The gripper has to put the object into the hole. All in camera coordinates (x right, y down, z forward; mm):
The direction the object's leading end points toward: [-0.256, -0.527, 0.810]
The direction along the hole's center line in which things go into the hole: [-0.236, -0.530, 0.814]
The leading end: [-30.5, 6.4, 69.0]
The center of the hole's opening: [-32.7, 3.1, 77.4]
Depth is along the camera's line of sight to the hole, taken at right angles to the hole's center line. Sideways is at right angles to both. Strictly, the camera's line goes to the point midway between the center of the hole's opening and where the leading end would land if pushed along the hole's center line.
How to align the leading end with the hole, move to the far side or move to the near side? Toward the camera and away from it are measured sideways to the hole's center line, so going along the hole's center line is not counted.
Far side
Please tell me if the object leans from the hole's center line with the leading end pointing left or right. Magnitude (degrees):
1.1° left
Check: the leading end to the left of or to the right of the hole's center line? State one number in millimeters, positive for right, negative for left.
-0.6
